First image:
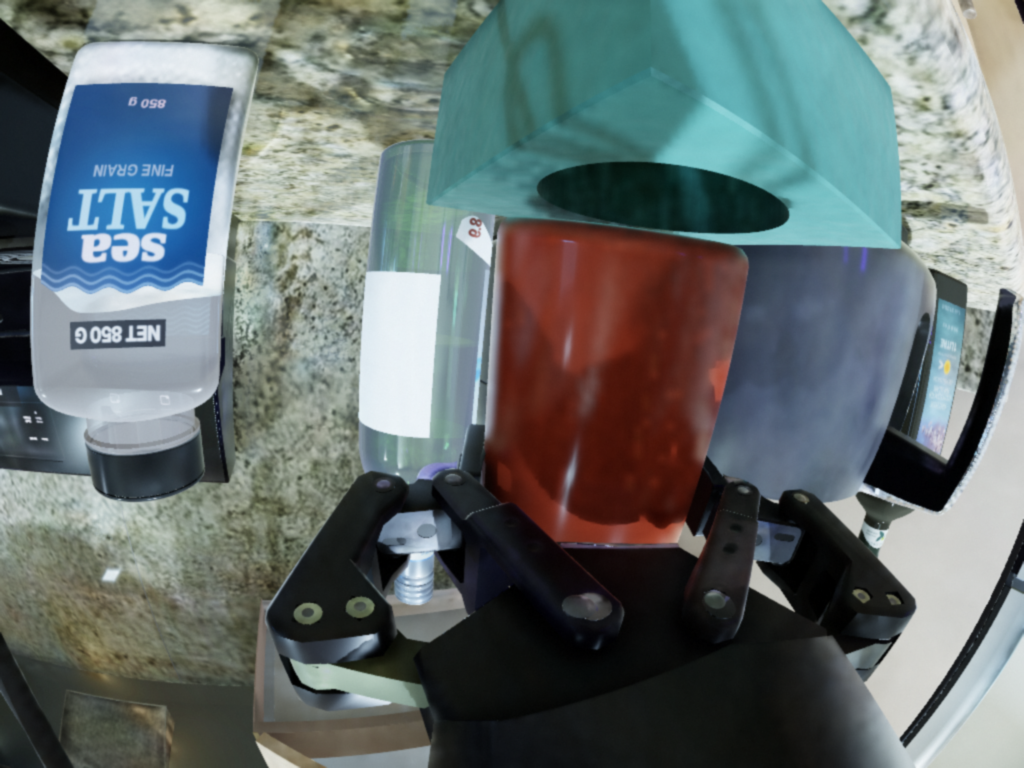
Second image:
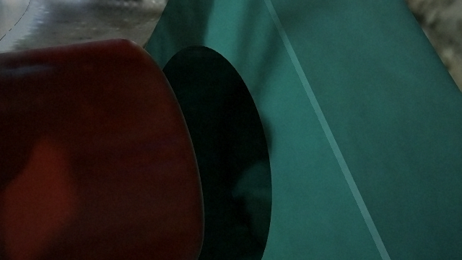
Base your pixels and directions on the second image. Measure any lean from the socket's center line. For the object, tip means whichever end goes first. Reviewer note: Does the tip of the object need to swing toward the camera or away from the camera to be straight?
The tip needs to swing 6° away from the camera.
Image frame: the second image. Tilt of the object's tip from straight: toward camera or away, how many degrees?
Toward, 6°
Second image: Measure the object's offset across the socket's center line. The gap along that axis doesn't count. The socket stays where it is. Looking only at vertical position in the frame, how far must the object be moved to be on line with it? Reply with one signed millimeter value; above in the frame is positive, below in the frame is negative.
-5.4 mm
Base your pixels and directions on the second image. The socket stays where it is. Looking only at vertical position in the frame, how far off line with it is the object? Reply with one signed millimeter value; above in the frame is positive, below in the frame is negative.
+5.4 mm
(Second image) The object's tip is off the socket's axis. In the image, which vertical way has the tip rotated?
Up
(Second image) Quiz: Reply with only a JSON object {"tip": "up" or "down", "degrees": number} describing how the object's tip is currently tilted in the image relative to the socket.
{"tip": "up", "degrees": 9}
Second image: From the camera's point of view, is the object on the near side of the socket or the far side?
The far side.
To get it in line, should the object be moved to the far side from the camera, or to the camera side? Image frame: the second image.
To the camera side, 8.7 mm.
